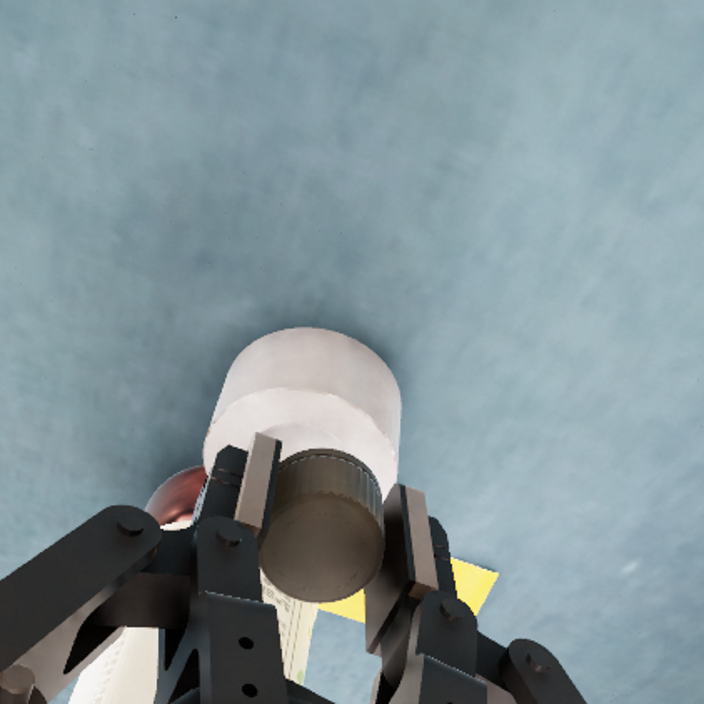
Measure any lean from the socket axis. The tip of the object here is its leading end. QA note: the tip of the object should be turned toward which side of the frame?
Right

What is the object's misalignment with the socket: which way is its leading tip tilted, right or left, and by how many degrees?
Left, 4 degrees

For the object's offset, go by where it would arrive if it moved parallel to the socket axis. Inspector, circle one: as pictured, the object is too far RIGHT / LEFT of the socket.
Right

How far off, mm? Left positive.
-7.4 mm

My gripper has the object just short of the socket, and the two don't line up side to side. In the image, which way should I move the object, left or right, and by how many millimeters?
Left, 7.4 mm

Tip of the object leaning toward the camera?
No

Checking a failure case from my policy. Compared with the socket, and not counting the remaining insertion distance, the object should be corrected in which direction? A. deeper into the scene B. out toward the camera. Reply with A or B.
A

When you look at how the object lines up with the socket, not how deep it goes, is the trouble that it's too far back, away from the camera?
No
